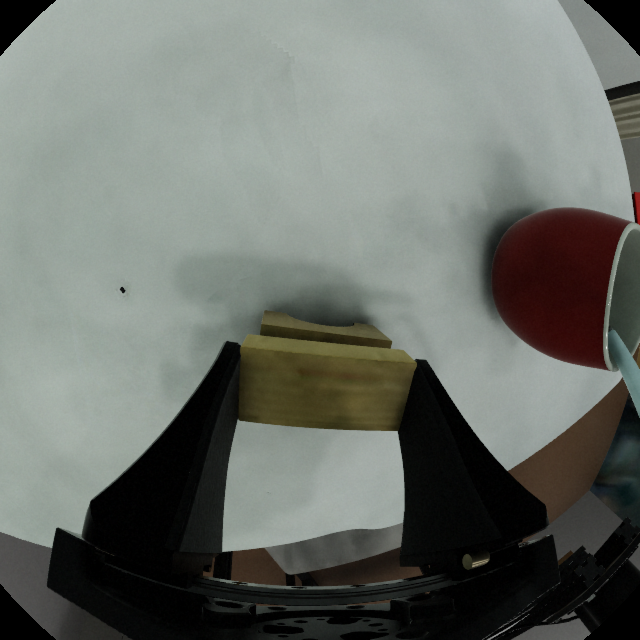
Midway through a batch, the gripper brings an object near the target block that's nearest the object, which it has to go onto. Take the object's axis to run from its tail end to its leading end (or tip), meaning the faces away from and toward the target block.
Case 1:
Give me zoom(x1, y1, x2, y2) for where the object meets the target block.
zoom(210, 180, 510, 480)
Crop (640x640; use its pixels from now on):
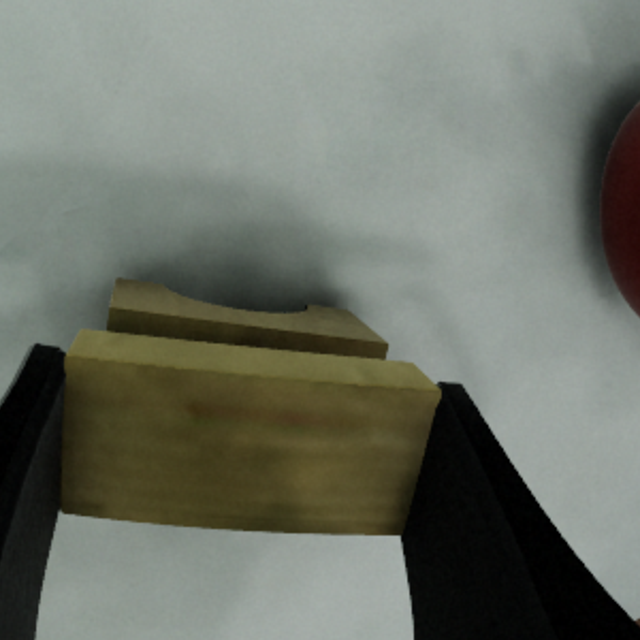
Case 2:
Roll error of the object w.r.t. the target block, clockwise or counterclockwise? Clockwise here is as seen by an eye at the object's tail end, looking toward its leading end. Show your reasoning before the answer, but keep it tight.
Across its leading end, its midline runs from (75, 403) to (397, 431)
Matched to the target block, that would run from (76, 397) to (396, 438)
So it's rolled about 3° counterclockwise
Answer: counterclockwise
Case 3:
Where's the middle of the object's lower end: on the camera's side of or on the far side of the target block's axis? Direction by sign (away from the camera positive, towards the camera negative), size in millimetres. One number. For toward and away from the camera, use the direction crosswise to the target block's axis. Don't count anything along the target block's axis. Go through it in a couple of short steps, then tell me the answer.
Leading end at (242, 421), target block at (244, 393)
Gap along the axis ≈ 16.8 mm
Pushed straight on, it lands at (229, 386)
Its miss has a component of 11.8 px towards the camera
Scale that way ≈ 4.4 px/mm
Offset = 11.8 / 4.4 = 2.7 mm
Answer: -2.7
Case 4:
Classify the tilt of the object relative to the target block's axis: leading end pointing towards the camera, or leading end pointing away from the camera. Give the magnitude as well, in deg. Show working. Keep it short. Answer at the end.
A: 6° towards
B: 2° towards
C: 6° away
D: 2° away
Leading end at (242, 421)
10 mm back along its center line: (247, 446)
If it were straight, that would be at (251, 447)
The difference has a component of 1.7 px towards the camera
At about 5.2 px/mm, that's 1.7 / 5.2 = 0.3 mm
Its tail end leans asin(0.3 / 10) = 2° that way, so its leading end points away from the camera
Answer: D
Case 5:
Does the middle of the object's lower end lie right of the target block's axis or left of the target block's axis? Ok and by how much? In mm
left, 2.4 mm
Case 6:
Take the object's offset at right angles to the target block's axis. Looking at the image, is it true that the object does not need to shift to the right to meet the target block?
No
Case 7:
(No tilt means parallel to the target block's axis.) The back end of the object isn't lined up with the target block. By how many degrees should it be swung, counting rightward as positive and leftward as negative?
+4°
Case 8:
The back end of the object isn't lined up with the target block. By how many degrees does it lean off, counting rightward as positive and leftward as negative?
-4°
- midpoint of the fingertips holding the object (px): (249, 400)
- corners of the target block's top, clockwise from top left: (108, 305), (391, 342), (359, 463), (92, 440)
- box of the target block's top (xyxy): [92, 305, 391, 463]
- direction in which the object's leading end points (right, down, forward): [-0.08, -0.24, 0.97]
